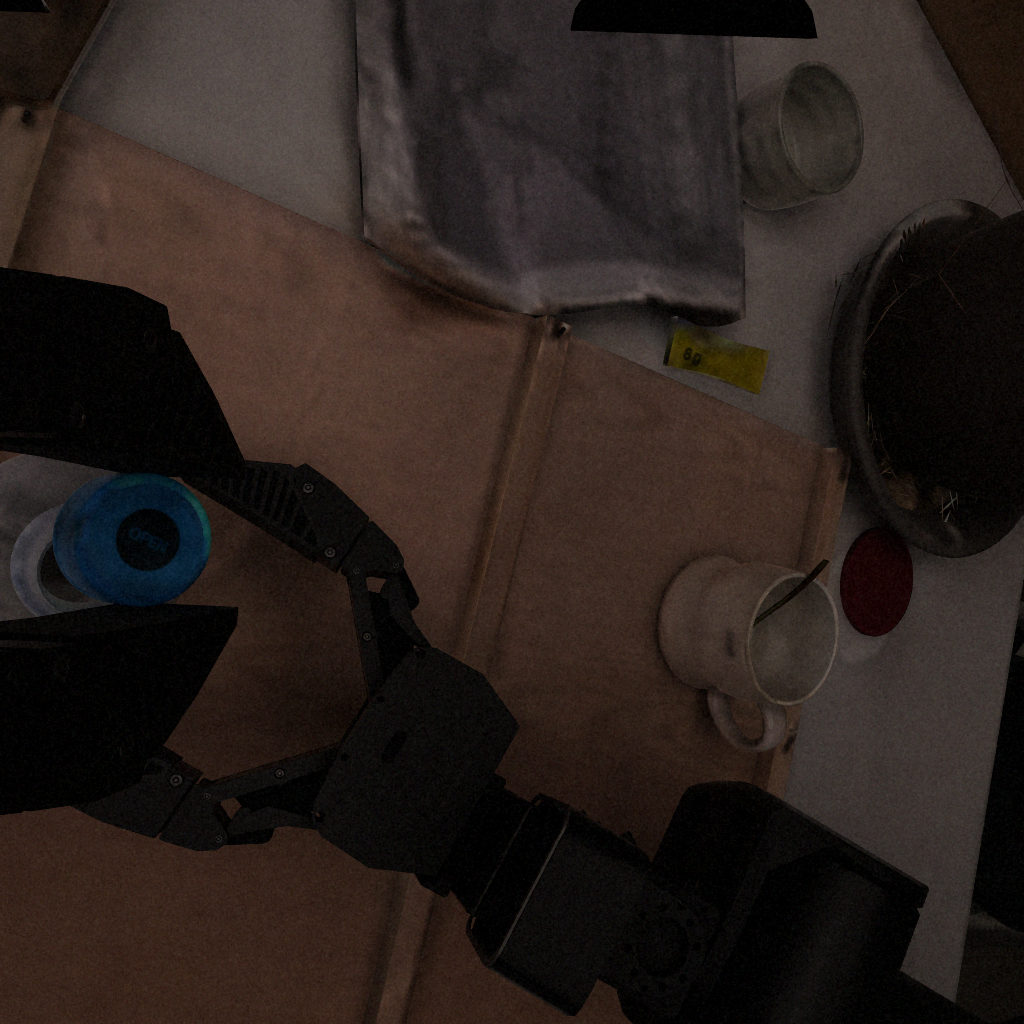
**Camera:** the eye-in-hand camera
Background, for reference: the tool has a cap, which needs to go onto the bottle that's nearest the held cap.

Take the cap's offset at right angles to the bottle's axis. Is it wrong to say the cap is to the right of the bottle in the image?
No
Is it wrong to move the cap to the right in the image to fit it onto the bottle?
Yes
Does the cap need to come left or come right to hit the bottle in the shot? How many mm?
Left, 6 mm
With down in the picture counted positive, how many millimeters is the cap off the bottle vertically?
-9 mm
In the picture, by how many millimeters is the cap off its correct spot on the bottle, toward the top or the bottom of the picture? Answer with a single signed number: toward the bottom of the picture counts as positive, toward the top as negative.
-9 mm
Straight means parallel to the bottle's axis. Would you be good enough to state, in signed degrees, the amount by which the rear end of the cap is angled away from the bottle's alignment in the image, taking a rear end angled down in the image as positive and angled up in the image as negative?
-2.1°
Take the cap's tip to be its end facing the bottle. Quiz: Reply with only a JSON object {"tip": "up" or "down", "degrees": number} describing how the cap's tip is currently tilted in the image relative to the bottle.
{"tip": "down", "degrees": 2.1}
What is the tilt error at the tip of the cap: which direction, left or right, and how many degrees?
Left, 10.7°
